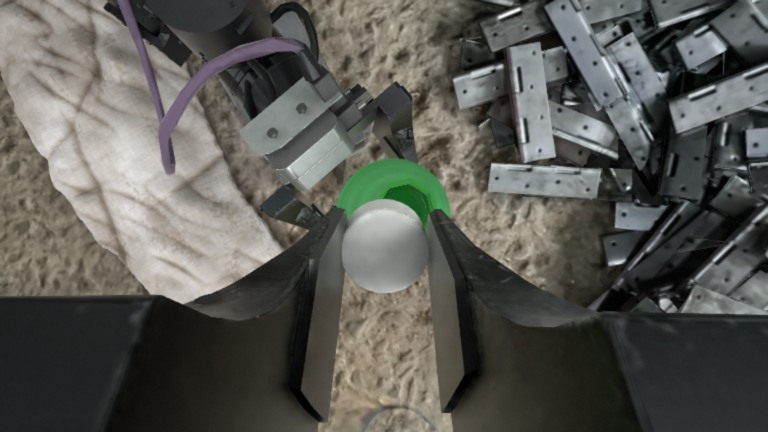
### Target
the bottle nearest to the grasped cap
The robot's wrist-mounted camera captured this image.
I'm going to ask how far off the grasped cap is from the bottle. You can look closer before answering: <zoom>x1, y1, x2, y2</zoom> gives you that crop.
<zoom>280, 120, 470, 310</zoom>
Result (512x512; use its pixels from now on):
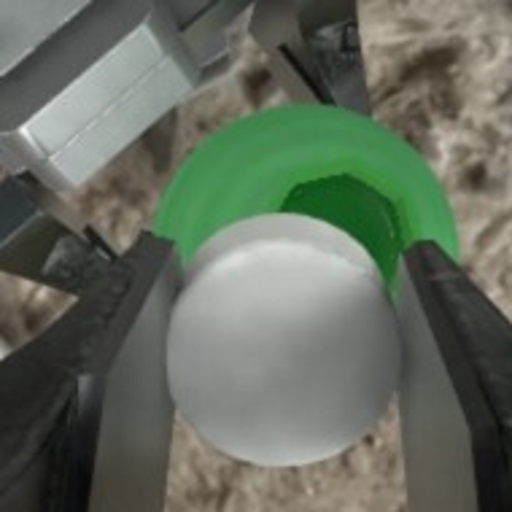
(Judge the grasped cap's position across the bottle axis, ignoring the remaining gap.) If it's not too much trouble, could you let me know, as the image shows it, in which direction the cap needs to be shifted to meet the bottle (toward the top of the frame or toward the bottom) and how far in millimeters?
Toward the top of the frame, 11.0 mm
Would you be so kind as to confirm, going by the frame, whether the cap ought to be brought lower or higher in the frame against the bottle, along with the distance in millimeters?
Higher, 11.0 mm
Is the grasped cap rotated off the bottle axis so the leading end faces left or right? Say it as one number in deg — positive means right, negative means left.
0.6
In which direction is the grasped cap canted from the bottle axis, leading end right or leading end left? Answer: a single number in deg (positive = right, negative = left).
0.6
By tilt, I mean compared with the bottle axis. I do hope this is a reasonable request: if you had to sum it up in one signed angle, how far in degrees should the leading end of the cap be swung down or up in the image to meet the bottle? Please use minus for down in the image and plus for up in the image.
-16.7°
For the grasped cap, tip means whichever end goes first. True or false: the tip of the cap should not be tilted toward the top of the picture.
True
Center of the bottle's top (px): (341, 240)
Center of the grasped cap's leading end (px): (280, 319)
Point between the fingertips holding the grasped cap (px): (284, 231)
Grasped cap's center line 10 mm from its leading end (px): (282, 343)
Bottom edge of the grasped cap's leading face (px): (280, 421)
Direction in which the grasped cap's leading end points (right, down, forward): [-0.01, -0.27, 0.96]
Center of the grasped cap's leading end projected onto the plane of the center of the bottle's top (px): (279, 317)
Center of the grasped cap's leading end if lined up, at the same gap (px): (345, 238)
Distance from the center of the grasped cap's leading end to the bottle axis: 14.1 mm
